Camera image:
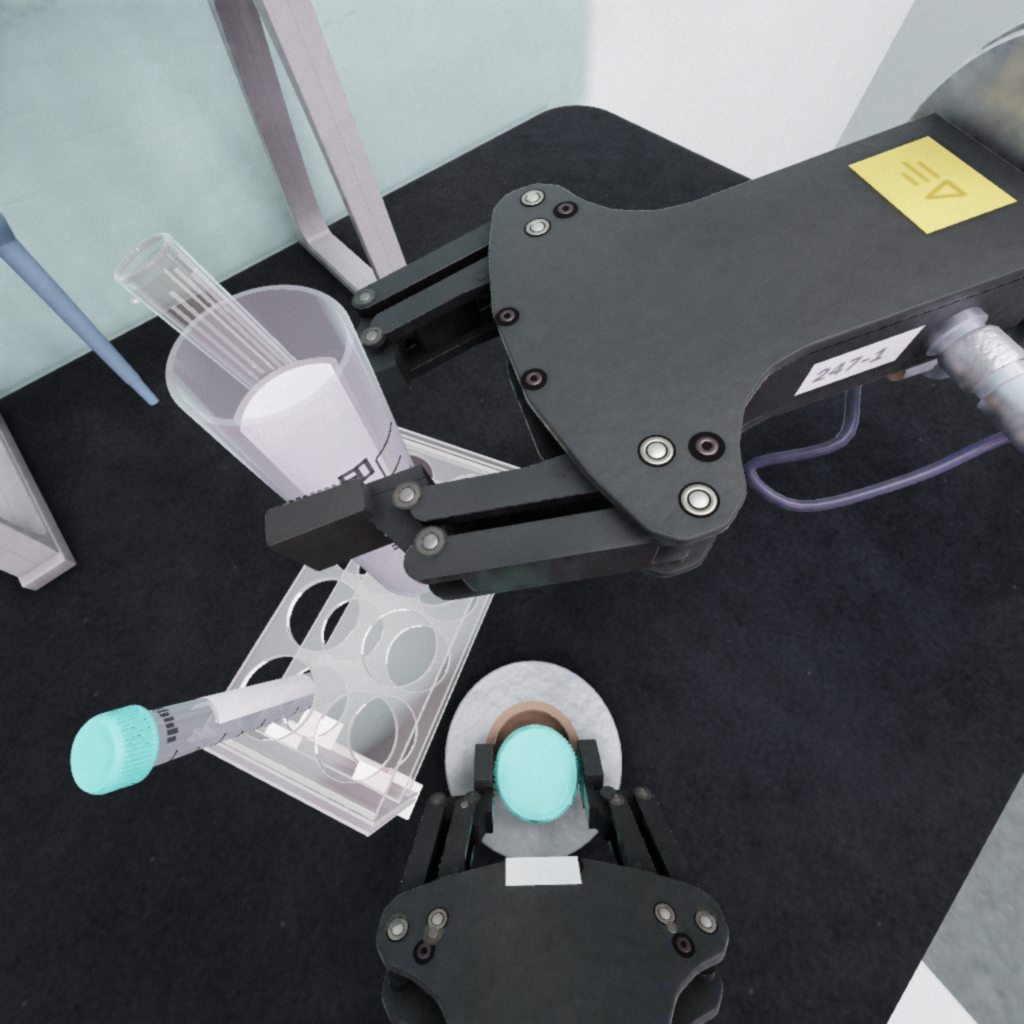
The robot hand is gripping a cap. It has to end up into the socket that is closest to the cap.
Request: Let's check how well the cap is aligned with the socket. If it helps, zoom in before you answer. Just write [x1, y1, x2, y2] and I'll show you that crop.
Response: [440, 650, 650, 860]
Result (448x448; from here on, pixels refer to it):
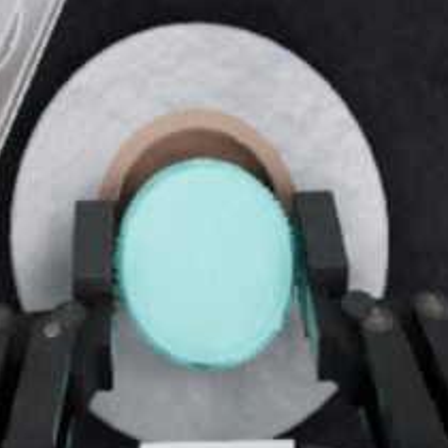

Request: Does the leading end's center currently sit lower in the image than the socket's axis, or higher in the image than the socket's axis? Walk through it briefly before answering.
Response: Leading end at (204, 256), socket at (198, 220)
Gap along the axis ≈ 8.9 mm
Pushed straight in, it lands at (203, 252)
Its miss has a component of 31.9 px toward the bottom of the picture
Scale that way ≈ 5.6 px/mm
Offset = 31.9 / 5.6 = 5.7 mm
Answer: Lower
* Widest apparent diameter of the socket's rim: 193 px
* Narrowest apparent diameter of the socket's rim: 169 px
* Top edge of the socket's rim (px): (196, 127)
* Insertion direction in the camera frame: [0.02, 0.42, 0.91]
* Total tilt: 2°
